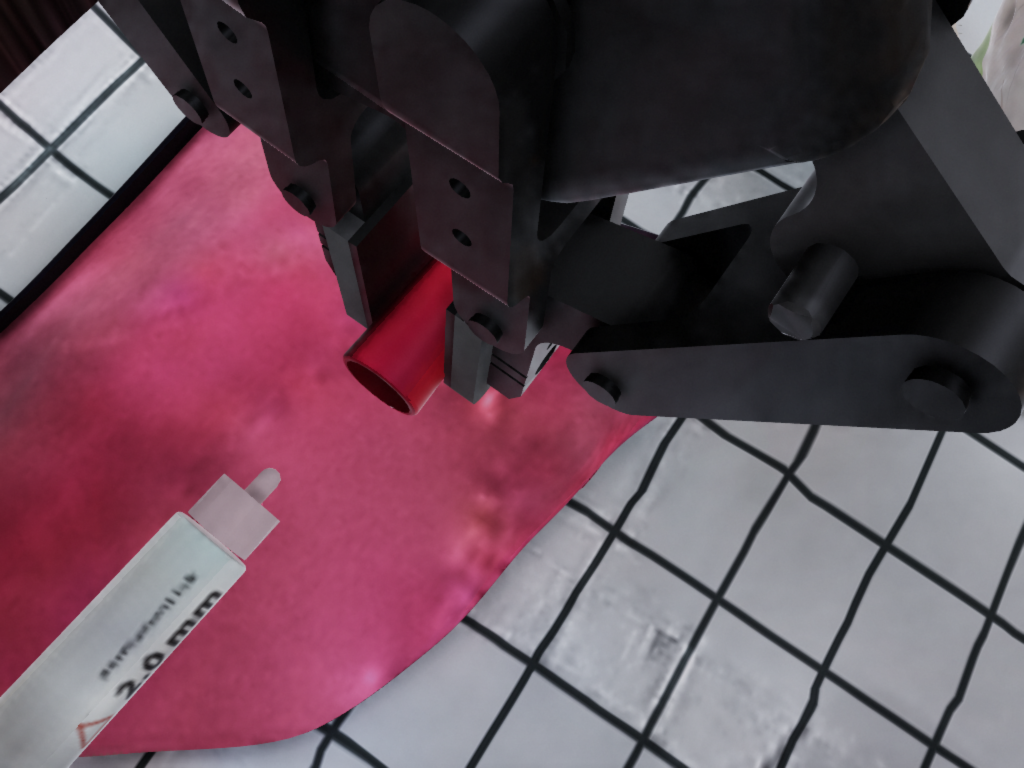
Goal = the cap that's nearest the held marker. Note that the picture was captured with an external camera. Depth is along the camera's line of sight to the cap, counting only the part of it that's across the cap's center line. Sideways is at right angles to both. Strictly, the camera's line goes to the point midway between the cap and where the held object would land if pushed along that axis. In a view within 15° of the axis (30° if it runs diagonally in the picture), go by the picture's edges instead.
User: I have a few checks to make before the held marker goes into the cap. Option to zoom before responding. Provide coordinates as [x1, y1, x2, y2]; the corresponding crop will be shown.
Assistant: [120, 328, 560, 768]
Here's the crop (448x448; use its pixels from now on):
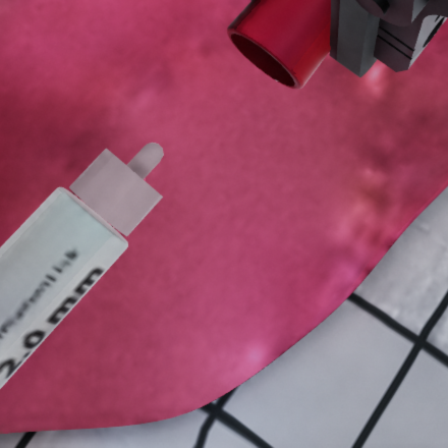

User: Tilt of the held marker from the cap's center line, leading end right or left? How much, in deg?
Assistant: 3° right

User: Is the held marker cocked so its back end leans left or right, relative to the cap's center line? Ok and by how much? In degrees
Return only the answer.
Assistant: 3° left

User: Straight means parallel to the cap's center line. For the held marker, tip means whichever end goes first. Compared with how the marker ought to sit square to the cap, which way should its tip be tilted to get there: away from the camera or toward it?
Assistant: Away from the camera

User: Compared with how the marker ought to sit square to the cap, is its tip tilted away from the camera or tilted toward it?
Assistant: Toward it

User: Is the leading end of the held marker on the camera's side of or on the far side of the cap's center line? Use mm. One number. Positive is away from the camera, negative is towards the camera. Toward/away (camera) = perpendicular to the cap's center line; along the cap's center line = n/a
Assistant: 5.5

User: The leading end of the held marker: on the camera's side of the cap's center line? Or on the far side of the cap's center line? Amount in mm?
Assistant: 5.5 mm to the far side
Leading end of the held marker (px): [159, 145]
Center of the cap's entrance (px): [262, 60]
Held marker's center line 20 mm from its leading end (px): [74, 237]
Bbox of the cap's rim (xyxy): [230, 33, 294, 86]
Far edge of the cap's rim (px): [257, 66]
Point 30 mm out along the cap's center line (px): [146, 200]
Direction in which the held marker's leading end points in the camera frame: [0.62, -0.73, 0.28]
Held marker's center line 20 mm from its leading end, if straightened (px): [78, 241]
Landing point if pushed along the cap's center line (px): [239, 50]
